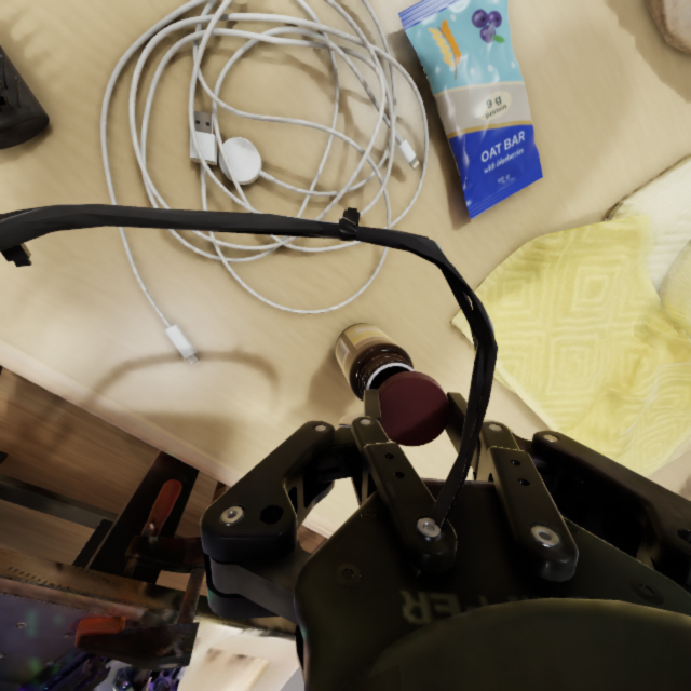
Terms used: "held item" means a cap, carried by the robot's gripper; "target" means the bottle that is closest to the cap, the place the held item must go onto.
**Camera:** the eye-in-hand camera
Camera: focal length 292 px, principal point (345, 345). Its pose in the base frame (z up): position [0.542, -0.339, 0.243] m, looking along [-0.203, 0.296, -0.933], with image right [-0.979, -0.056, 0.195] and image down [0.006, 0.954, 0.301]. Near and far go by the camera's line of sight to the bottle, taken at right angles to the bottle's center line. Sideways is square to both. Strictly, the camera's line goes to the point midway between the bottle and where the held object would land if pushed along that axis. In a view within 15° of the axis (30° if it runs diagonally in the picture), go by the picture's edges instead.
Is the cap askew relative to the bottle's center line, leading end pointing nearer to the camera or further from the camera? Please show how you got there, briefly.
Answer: Leading end at (409, 405)
10 mm back along its center line: (412, 413)
If it were straight, that would be at (416, 414)
The difference has a component of 3.2 px nearer to the camera
At about 1.51 px/mm, that's 3.2 / 1.51 = 2.1 mm
Its tail end leans asin(2.1 / 10) = 12° that way, so its leading end points further from the camera
=> further
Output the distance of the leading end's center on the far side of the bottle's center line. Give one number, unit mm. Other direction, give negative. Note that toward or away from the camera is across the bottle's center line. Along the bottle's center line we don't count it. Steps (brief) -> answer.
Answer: Leading end at (409, 405), bottle at (393, 389)
Gap along the axis ≈ 17.4 mm
Pushed straight on, it lands at (398, 391)
Its miss has a component of 4.7 px further from the camera
Scale that way ≈ 1.36 px/mm
Offset = 4.7 / 1.36 = 3.5 mm
=> 3.5
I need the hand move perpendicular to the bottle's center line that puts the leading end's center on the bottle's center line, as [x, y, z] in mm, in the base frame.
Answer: [3.5, -1.6, 0.0]
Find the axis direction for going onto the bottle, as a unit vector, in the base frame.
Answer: [0.00, 0.00, -1.00]
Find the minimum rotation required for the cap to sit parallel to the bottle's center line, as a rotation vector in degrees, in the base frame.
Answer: [-4, -14, 0]
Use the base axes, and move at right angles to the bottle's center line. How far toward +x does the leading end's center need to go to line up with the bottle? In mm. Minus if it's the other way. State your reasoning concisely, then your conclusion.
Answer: Move to the right ≈ -1.6 mm, along [-0.76, -0.65, 0.00]
Move further from the camera ≈ -3.5 mm, along [-0.65, 0.76, 0.00]
x: -1.6 × -0.76 + -3.5 × -0.65 = 3.5 mm
=> 3.5
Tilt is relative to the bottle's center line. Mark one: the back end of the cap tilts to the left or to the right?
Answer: left
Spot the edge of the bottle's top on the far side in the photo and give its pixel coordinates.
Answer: (408, 407)
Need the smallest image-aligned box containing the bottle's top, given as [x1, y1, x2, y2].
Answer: [365, 363, 419, 414]
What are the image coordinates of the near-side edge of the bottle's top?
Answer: (377, 369)
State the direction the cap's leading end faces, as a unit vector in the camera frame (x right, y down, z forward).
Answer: [0.05, -0.23, 0.97]
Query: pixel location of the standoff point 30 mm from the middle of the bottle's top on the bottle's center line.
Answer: (413, 414)
